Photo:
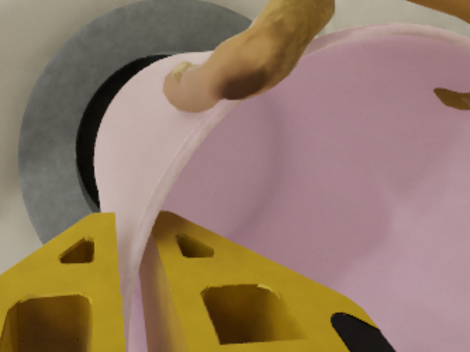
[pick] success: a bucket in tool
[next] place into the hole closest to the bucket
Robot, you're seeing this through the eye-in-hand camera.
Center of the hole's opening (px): (176, 152)
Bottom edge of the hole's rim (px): (177, 257)
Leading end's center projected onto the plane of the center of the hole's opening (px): (180, 144)
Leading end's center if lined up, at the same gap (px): (186, 159)

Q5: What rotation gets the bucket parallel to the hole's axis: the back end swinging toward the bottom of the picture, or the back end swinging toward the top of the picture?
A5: Up

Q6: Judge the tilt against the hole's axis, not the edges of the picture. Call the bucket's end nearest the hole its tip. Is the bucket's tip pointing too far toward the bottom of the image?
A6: No

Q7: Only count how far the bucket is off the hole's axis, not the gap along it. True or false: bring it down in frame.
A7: True

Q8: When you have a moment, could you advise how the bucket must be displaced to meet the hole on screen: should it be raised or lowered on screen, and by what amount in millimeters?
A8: Lowered, 2.8 mm
